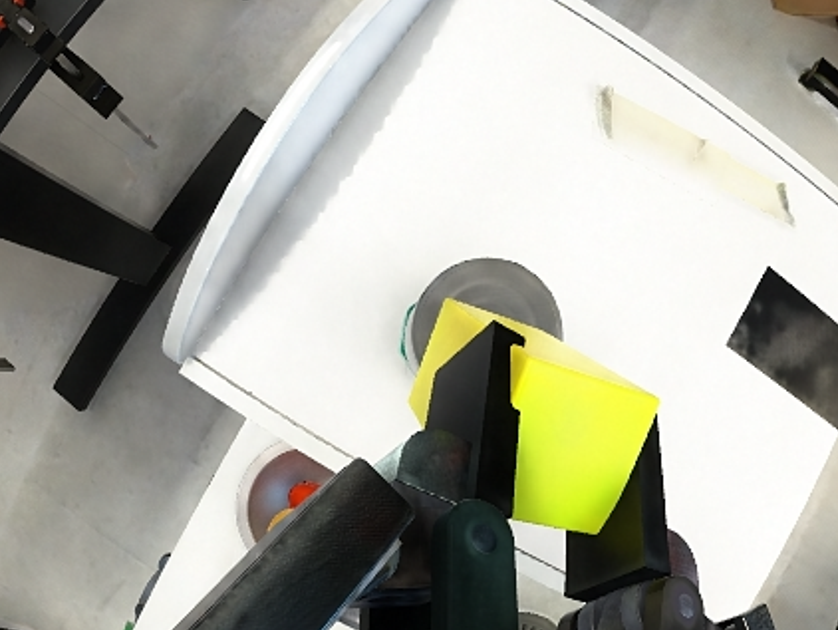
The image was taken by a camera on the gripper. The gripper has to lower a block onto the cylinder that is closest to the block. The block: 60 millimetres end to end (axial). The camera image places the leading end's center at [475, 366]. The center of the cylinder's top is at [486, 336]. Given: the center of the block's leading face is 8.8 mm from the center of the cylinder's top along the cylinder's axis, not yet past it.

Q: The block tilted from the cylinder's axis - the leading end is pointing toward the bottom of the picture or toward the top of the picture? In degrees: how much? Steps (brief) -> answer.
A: Leading end at [475, 366]
50 mm back along its center line: [548, 435]
If it were straight, that would be at [513, 369]
The difference has a component of 67.1 px toward the bottom of the picture
At about 5.26 px/mm, that's 67.1 / 5.26 = 12.8 mm
Its rear end leans asin(12.8 / 50) = 15° that way, so its leading end points toward the top of the picture
=> Up, 15 degrees
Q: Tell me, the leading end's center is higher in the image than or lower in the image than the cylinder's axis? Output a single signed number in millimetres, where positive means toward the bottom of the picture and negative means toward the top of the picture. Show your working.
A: Leading end at [475, 366], cylinder at [486, 336]
Gap along the axis ≈ 8.8 mm
Pushed straight on, it lands at [471, 365]
Its miss has a component of 29.2 px toward the bottom of the picture
Scale that way ≈ 3.62 px/mm
Offset = 29.2 / 3.62 = 8.1 mm
=> +8.1
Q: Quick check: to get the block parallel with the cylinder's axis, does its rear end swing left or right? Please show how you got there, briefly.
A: Leading end at [475, 366]
50 mm back along its center line: [548, 435]
If it were straight, that would be at [513, 369]
The difference has a component of 37.3 px right
At about 5.15 px/mm, that's 37.3 / 5.15 = 7.2 mm
Its rear end leans asin(7.2 / 50) = 8° that way, so its leading end points left
=> Left
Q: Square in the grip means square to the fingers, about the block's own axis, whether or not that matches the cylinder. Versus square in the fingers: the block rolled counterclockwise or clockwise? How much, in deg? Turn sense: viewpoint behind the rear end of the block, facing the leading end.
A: Counterclockwise, 10 degrees
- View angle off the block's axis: 23 degrees
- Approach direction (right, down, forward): [-0.16, 0.08, 0.98]
